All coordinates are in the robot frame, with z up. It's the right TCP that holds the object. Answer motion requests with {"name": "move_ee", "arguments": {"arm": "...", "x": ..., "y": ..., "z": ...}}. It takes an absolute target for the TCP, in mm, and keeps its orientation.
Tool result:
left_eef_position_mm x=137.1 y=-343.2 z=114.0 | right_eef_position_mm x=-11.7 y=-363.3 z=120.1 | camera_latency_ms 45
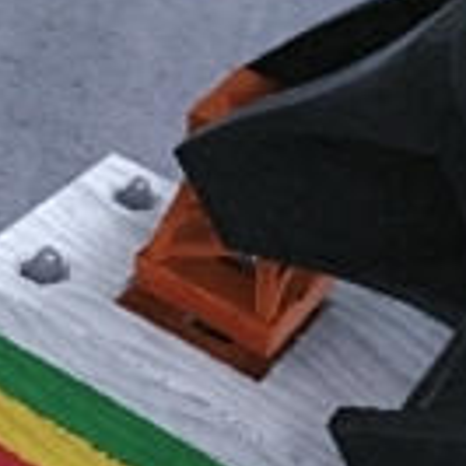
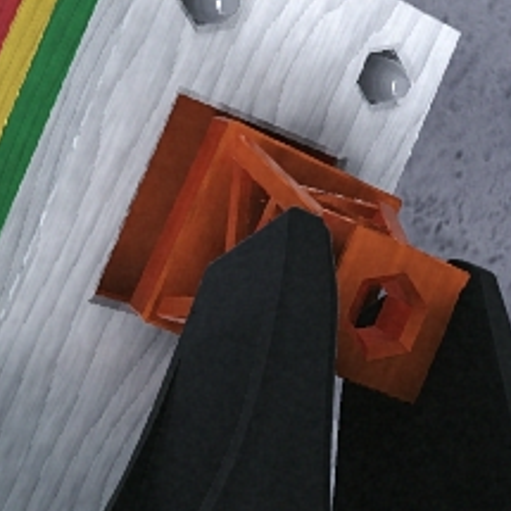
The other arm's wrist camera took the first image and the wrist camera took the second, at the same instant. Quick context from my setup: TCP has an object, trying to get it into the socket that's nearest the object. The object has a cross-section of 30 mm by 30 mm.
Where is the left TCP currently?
x=137.1 y=-343.2 z=114.0
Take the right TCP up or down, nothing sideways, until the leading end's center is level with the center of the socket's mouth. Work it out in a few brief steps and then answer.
Now at x=-11.7 y=-363.3 z=120.1
Move by x=0.0 y=0.0 z=-4.1
x: -11.7 + 0.0 = -11.7
y: -363.3 + 0.0 = -363.3
z: 120.1 - 4.1 = 116.0
So: {"name": "move_ee", "arguments": {"arm": "right", "x": -11.7, "y": -363.3, "z": 116.0}}
